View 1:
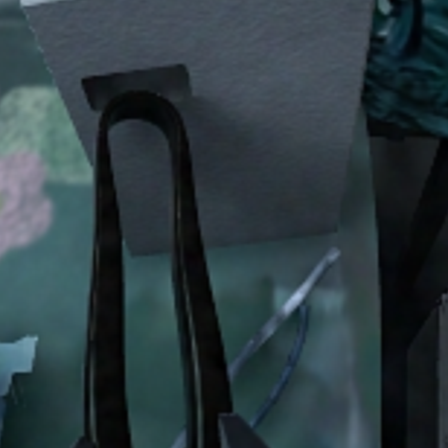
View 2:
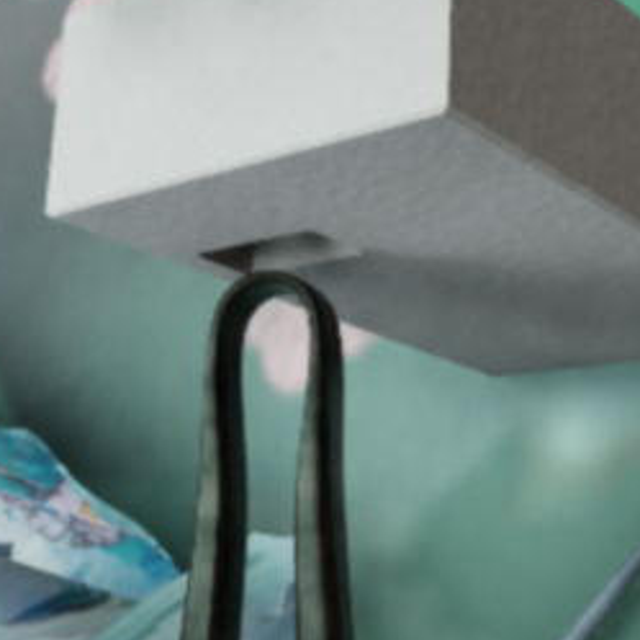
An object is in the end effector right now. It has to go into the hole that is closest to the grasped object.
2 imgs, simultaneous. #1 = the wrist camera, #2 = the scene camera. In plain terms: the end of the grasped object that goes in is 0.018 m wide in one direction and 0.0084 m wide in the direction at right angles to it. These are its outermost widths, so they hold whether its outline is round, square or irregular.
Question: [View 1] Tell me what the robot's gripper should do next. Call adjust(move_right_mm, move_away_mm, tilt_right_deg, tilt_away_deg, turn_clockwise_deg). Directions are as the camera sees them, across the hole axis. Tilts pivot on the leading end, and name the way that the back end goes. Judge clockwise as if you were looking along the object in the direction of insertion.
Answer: adjust(0.2, -0.1, -1, -3, -18)
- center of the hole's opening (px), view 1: (137, 88)
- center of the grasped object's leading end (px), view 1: (137, 101)
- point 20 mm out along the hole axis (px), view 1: (141, 174)
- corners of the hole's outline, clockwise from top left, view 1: (78, 78), (187, 63), (193, 99), (92, 112)
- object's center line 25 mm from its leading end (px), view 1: (144, 215)
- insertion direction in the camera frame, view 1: [-0.05, -0.85, 0.52]
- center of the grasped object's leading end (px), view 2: (276, 275)
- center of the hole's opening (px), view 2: (278, 254)
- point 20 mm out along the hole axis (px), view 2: (270, 397)
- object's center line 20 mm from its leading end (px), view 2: (273, 421)
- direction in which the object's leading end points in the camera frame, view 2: [0.02, -0.97, 0.22]
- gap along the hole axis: 3 mm
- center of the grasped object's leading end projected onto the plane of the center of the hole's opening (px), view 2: (277, 254)
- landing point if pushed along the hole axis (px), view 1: (136, 89)

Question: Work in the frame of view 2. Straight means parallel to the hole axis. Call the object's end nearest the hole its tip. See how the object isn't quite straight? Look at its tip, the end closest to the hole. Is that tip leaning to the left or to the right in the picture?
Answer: Left

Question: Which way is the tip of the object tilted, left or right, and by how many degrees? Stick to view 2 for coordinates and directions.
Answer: Left, 2 degrees

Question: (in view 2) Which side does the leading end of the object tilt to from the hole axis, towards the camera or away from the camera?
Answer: towards
